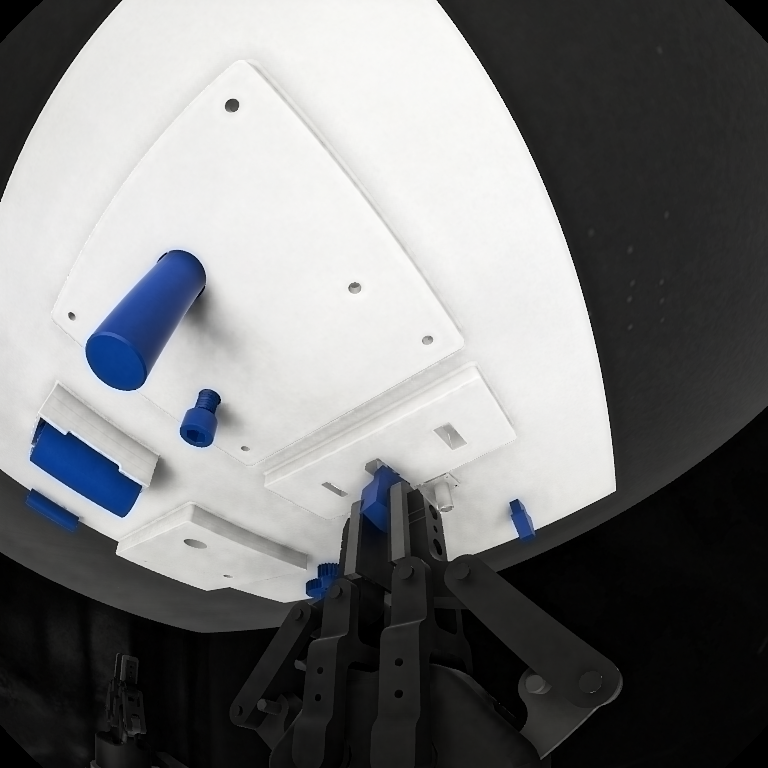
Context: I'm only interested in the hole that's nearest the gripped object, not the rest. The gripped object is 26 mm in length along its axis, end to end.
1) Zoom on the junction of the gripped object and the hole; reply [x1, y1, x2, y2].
[340, 430, 470, 560]
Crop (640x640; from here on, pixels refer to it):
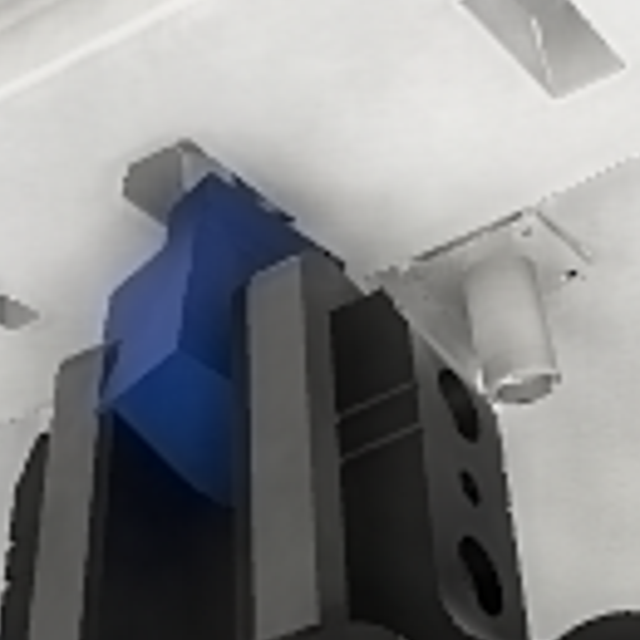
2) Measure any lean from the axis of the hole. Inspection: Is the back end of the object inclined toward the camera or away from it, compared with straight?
The back end is inclined 18° toward the camera.
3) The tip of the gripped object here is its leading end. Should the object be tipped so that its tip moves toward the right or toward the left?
Its tip should move toward the left.
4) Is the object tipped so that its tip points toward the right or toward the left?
Its tip points toward the right.
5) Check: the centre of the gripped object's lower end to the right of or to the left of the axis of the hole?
right
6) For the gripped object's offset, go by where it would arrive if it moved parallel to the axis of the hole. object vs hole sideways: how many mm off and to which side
4.4 mm, right
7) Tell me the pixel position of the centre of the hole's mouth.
[199, 202]
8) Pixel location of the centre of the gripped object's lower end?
[251, 242]
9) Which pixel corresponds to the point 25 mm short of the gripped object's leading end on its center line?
[232, 436]
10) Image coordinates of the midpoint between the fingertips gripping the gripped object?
[250, 423]
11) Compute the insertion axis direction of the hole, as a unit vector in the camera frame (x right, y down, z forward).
[-0.09, -0.67, 0.74]
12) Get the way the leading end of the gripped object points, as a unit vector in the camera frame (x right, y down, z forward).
[0.08, -0.43, 0.90]
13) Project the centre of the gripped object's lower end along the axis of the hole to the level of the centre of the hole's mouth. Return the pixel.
[245, 194]
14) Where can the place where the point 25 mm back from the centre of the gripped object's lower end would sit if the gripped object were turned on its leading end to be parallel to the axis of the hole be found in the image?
[282, 483]
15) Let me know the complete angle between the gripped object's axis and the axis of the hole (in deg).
20°
